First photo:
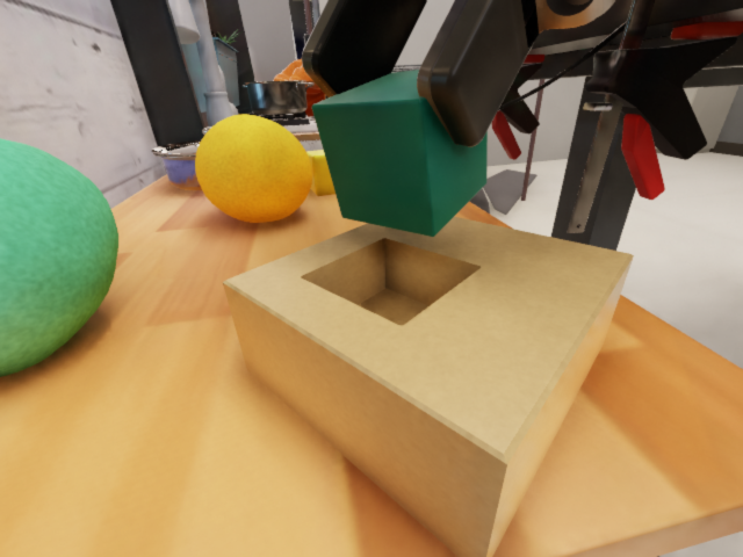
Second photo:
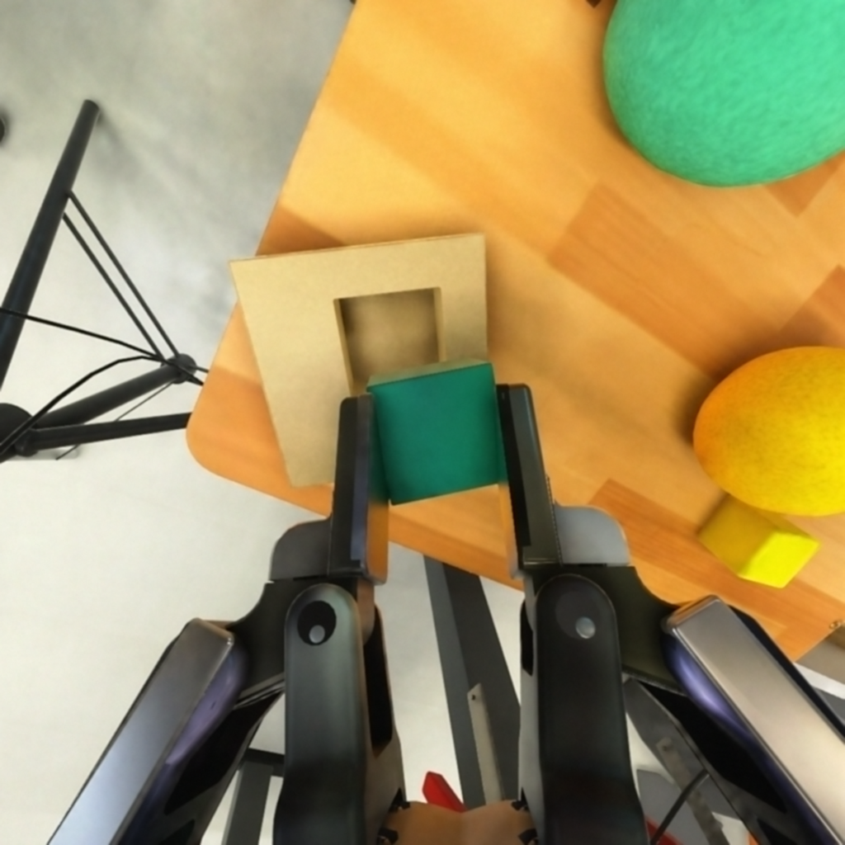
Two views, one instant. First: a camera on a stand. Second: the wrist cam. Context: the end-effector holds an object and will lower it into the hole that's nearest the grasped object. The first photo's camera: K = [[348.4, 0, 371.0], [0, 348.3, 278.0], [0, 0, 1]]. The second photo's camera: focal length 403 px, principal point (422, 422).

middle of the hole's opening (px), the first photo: (391, 271)
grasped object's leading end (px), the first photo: (414, 201)
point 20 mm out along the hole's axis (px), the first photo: (389, 190)
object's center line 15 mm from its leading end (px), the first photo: (407, 146)
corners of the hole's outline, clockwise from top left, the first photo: (299, 277), (384, 237), (482, 266), (401, 326)
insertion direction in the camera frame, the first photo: [0.04, 0.88, 0.48]
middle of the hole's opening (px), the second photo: (393, 346)
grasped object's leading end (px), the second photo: (427, 413)
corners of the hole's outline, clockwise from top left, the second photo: (332, 298), (440, 286), (448, 387), (351, 400)
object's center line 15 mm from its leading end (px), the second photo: (433, 424)
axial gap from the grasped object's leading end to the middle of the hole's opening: 12 mm
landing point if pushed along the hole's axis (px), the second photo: (423, 399)
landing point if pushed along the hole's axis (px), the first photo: (413, 241)
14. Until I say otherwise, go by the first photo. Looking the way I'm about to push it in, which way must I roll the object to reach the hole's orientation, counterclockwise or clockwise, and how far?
Clockwise, 4°.
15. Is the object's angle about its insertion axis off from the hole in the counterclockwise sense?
Yes.
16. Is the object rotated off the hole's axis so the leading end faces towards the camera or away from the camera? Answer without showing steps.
away
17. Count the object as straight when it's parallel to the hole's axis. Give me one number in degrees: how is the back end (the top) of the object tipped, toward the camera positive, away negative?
+10°
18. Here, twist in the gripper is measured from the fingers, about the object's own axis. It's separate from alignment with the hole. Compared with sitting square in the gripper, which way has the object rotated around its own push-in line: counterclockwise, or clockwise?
It has rotated counterclockwise, by 5 degrees.
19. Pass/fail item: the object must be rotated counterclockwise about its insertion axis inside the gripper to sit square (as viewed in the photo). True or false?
False
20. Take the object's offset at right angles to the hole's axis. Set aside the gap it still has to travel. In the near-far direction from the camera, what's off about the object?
It's too far from the camera.
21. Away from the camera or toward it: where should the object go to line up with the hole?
Toward it
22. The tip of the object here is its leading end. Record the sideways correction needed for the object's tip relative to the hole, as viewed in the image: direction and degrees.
Left, 8°
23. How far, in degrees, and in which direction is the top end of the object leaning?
8° to the left
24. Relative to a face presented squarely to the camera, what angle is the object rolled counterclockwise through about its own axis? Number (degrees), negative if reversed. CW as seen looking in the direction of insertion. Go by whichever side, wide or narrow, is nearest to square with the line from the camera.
-36
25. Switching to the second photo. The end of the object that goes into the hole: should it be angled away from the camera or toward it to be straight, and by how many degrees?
Toward the camera, 13°
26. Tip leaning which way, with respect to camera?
Away from the camera.
